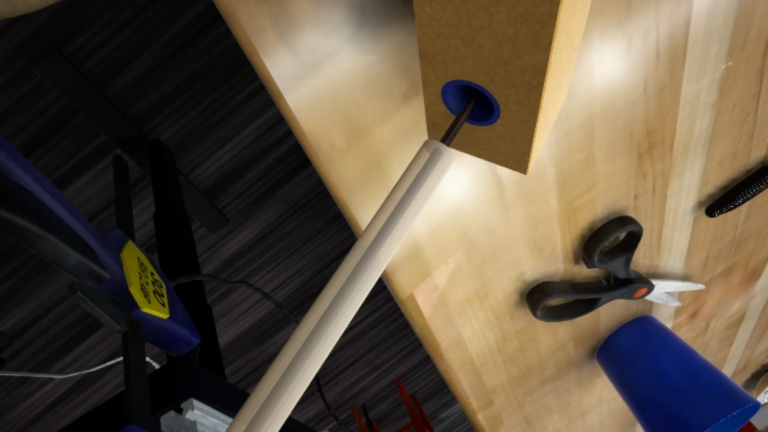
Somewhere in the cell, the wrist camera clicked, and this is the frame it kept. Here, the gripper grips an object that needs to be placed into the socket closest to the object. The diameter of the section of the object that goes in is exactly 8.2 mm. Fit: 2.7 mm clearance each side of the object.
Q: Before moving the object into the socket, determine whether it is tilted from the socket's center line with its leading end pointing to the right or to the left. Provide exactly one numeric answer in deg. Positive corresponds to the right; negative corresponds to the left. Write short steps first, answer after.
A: Leading end at (472, 101)
50 mm back along its center line: (357, 273)
If it were straight, that would be at (369, 278)
The difference has a component of 13.6 px to the left
At about 4.86 px/mm, that's 13.6 / 4.86 = 2.8 mm
Its rear end leans asin(2.8 / 50) = 3° that way, so its leading end points to the right
Answer: 3
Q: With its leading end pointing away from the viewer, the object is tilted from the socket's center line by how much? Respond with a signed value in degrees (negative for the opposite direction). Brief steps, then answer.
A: If it were straight, the object would be seen about 54° from end-on
It's seen about 56° from end-on
Its rear end leans 56 - 54 = 2° away from the viewer, so its leading end points toward the viewer
Answer: -2
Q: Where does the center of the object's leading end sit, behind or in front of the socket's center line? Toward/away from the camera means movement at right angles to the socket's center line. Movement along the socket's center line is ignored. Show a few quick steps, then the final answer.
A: Leading end at (472, 101), socket at (470, 103)
Gap along the axis ≈ 6.0 mm
Pushed straight in, it lands at (483, 83)
Its miss has a component of 24.1 px toward the viewer
Scale that way ≈ 2.51 px/mm
Offset = 24.1 / 2.51 = 9.6 mm
Answer: in front
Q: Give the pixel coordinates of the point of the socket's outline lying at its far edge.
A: (462, 117)
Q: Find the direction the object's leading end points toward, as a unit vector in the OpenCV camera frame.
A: [0.53, -0.78, 0.31]
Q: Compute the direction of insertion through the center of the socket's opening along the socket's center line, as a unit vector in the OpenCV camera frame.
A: [0.48, -0.80, 0.35]
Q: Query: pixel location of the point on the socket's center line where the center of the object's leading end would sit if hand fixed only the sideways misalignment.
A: (460, 120)
